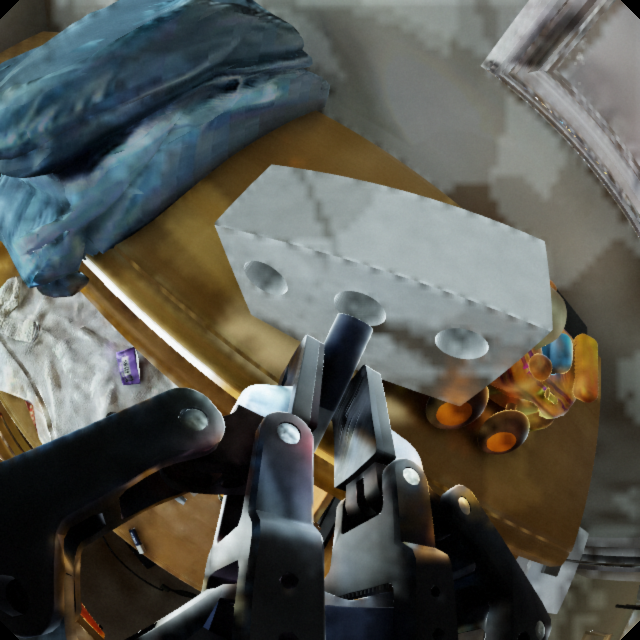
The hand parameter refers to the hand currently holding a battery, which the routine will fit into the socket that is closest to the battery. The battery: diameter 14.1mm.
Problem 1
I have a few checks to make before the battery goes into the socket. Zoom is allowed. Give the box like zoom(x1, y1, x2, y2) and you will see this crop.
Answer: zoom(250, 240, 440, 430)
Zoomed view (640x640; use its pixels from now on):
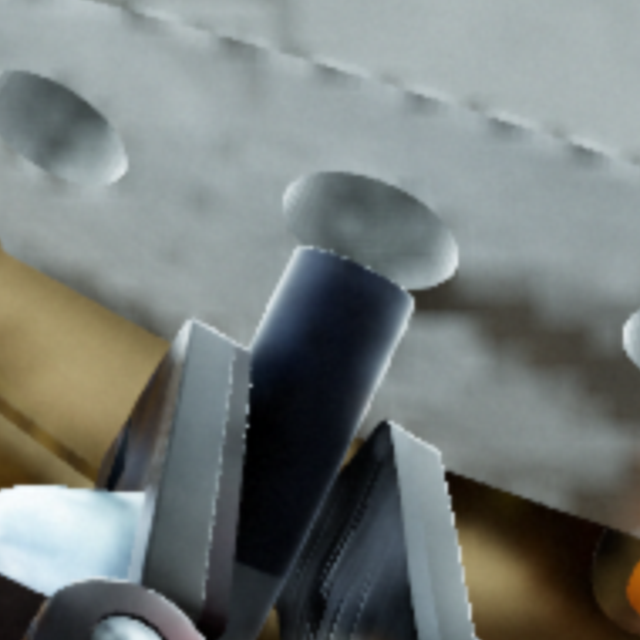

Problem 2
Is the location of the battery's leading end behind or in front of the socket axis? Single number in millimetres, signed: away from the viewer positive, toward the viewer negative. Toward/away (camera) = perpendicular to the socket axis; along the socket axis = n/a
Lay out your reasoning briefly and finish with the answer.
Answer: Leading end at (356, 273), socket at (369, 233)
Gap along the axis ≈ 3.8 mm
Pushed straight in, it lands at (368, 245)
Its miss has a component of 11.2 px away from the viewer
Scale that way ≈ 4.9 px/mm
Offset = 11.2 / 4.9 = 2.3 mm
Answer: 2.3

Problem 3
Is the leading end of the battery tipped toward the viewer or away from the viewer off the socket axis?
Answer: toward

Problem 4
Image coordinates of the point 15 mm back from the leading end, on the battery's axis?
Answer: (297, 400)

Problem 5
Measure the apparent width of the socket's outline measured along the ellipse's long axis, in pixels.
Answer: 186

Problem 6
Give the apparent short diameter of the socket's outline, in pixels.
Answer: 100

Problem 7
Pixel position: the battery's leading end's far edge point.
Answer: (352, 285)

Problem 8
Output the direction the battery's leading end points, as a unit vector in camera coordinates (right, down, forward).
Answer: [0.43, -0.89, 0.15]

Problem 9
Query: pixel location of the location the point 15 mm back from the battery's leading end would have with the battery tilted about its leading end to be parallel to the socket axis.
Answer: (305, 392)
